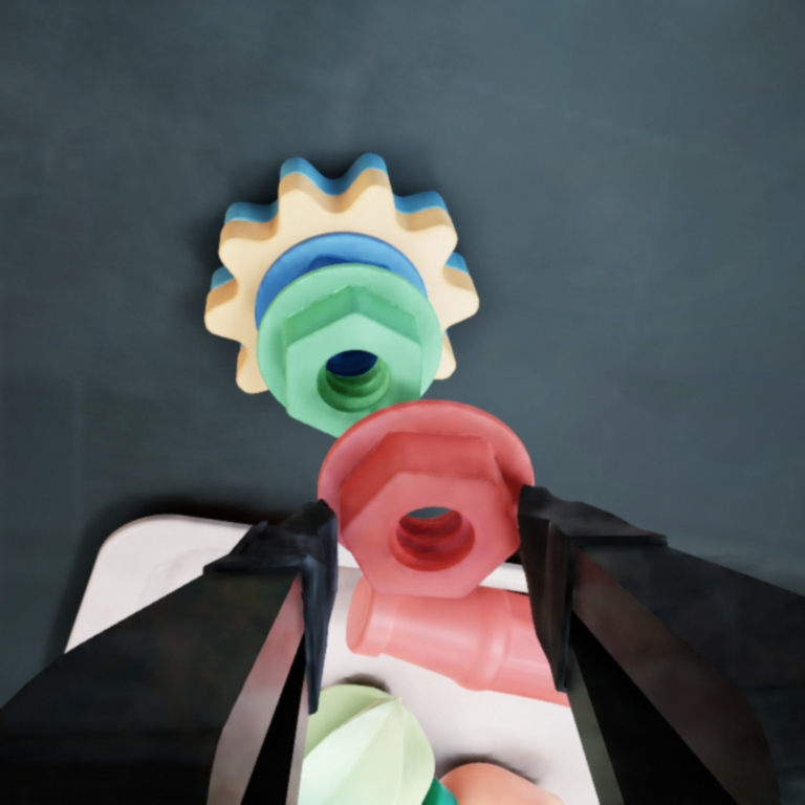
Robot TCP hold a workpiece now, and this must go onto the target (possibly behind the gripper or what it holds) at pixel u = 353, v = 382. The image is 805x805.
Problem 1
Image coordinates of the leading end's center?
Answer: (425, 486)
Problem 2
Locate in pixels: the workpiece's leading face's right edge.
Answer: (532, 473)
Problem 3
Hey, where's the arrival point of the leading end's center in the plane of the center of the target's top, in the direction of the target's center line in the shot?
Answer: (410, 408)
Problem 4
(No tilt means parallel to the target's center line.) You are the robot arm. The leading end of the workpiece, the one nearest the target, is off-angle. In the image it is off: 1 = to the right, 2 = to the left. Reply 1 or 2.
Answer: 1
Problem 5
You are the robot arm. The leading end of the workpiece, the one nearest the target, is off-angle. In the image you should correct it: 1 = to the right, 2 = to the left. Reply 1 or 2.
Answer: 2
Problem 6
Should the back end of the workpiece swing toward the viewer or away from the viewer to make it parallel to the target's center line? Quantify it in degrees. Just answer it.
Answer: 0°
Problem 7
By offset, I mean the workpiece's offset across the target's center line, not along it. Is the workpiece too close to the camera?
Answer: No.
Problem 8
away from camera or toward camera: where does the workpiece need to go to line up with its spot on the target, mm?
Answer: toward camera, 7 mm
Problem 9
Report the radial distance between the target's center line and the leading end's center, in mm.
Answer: 12
